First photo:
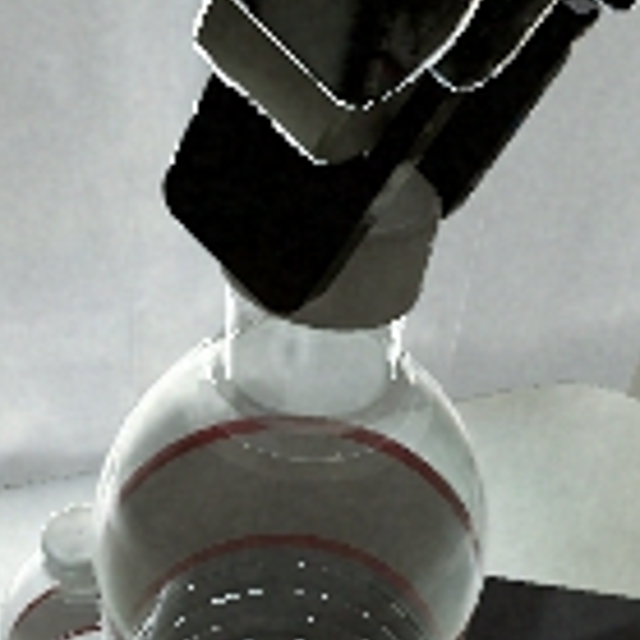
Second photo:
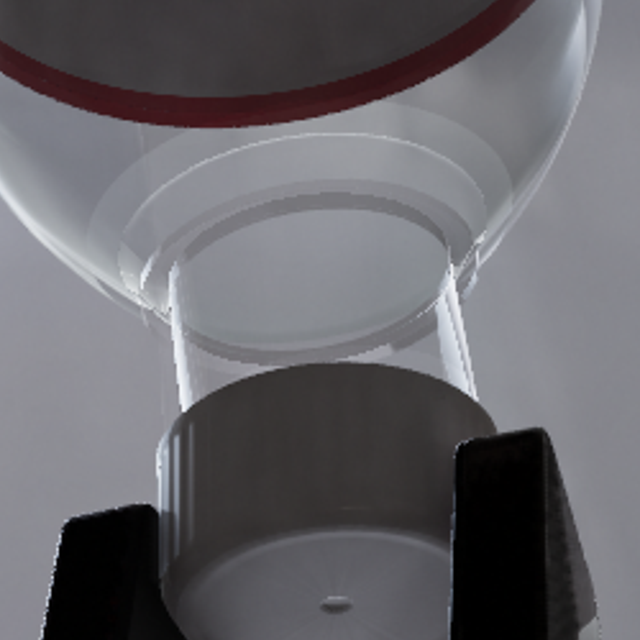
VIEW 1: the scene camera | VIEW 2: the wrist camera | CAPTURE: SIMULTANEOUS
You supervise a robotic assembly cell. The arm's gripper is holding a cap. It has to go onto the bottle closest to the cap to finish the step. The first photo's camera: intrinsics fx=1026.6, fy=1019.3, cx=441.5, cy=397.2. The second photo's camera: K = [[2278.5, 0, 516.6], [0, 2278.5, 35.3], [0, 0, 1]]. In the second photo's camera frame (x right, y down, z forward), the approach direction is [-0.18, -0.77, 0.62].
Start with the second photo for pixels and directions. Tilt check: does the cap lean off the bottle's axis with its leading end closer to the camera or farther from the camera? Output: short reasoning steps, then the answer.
Leading end at (329, 460)
10 mm back along its center line: (334, 571)
If it were straight, that would be at (345, 574)
The difference has a component of 3.9 px closer to the camera
At about 5.77 px/mm, that's 3.9 / 5.77 = 0.7 mm
Its rear end leans asin(0.7 / 10) = 4° that way, so its leading end points farther from the camera
Answer: Farther

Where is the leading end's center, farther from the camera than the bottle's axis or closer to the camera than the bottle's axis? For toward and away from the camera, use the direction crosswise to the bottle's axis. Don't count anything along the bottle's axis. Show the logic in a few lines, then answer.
The second photo: leading end at (329, 460), bottle at (312, 292)
The first photo: leading end at (320, 265), bottle at (311, 357)
Let g be the gap along the axis, d the offset away from the second photo's camera, and s the offset to the right in the second photo
s ≈ -0.6 mm
In the second photo it looks 13.5 mm out along the axis: 0.84 g + 0.54 d = 13.5
In the first photo it looks 0.0 mm across the axis (right is positive): -0.71 d - 0.7 s = 0.0
Solving: g = 15.7 mm, d = 0.6 mm
Answer: Farther

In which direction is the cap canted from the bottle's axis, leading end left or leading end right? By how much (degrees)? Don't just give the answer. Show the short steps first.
Leading end at (329, 460)
10 mm back along its center line: (334, 571)
If it were straight, that would be at (345, 574)
The difference has a component of 10.7 px left
At about 13.01 px/mm, that's 10.7 / 13.01 = 0.8 mm
Its rear end leans asin(0.8 / 10) = 5° that way, so its leading end points right
Answer: Right, 5°
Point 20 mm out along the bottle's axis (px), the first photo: (323, 241)
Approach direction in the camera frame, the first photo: [-0.16, 0.73, 0.66]
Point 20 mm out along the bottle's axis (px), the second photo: (343, 504)
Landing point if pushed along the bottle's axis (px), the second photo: (305, 297)
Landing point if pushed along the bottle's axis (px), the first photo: (311, 353)
